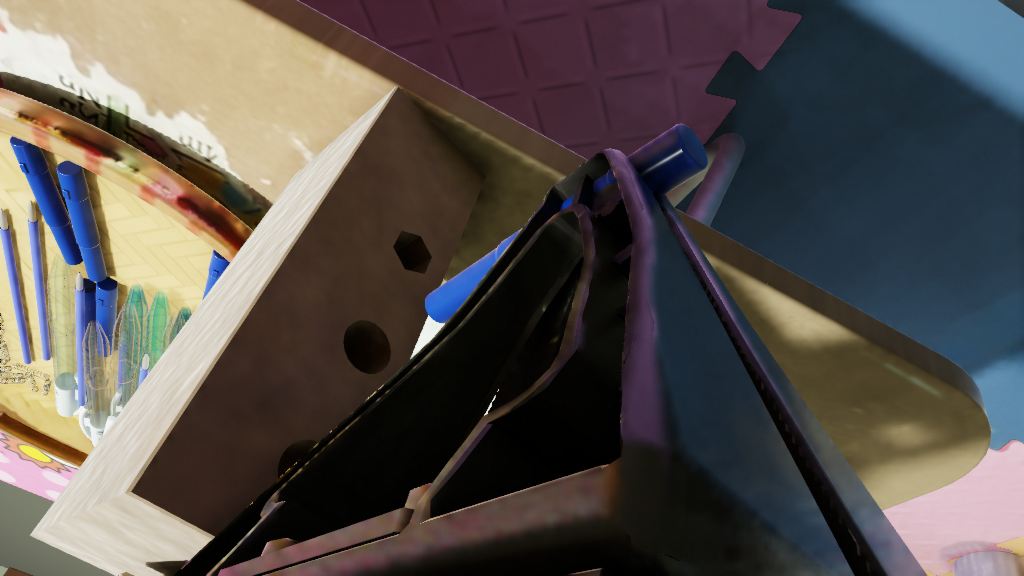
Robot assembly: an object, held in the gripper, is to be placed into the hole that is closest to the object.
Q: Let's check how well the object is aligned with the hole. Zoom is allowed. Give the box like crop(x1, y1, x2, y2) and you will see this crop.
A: crop(310, 200, 560, 450)
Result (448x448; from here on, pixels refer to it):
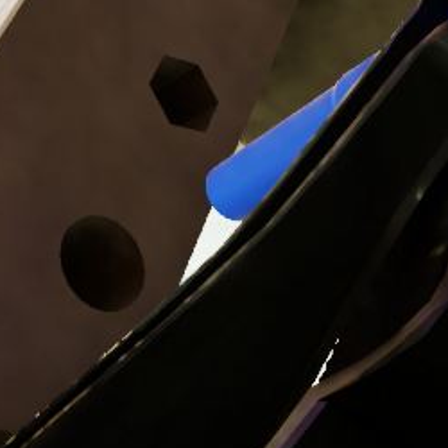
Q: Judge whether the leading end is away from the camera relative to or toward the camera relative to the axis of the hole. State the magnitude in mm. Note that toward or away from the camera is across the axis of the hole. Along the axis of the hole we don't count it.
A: 1.6 mm away
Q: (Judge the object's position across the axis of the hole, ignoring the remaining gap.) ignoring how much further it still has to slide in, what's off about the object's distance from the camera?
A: it's too far
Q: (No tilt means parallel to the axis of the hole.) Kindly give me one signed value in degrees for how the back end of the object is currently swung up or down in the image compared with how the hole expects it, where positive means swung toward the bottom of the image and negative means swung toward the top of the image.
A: -4°
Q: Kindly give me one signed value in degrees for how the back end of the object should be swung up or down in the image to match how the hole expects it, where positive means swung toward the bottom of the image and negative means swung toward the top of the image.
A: +4°
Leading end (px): x=228, y=194
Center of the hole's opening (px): x=103, y=263
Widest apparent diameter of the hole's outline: 100 px
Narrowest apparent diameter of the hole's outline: 79 px
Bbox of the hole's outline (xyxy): [60, 215, 144, 311]
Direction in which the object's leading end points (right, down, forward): [-0.68, 0.41, 0.61]
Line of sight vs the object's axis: 46°
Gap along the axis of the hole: 20.9 mm
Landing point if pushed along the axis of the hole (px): x=111, y=254
